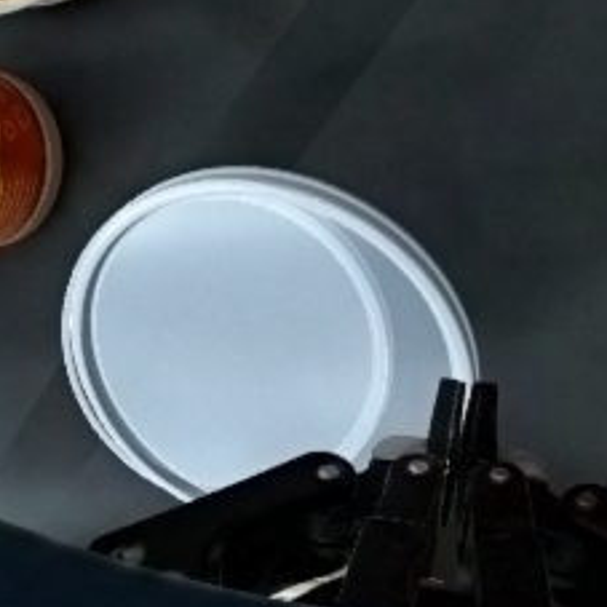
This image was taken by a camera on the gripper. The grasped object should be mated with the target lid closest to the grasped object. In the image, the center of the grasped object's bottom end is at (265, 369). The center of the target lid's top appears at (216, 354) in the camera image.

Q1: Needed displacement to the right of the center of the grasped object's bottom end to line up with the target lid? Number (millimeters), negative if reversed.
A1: -25
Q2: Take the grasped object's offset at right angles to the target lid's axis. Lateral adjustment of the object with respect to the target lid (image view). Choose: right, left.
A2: Left
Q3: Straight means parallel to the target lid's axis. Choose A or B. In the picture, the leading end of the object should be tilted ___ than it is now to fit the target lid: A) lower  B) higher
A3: A
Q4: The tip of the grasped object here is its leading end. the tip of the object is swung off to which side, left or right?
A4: right
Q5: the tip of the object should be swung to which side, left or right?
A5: left
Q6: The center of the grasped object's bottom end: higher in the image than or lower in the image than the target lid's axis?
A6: higher
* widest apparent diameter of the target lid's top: 342 px
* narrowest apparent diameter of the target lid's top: 308 px
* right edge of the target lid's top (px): (391, 360)
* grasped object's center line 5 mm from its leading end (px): (260, 378)
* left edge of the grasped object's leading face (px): (82, 344)
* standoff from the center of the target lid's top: 37 mm
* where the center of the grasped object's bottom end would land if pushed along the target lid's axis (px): (287, 335)
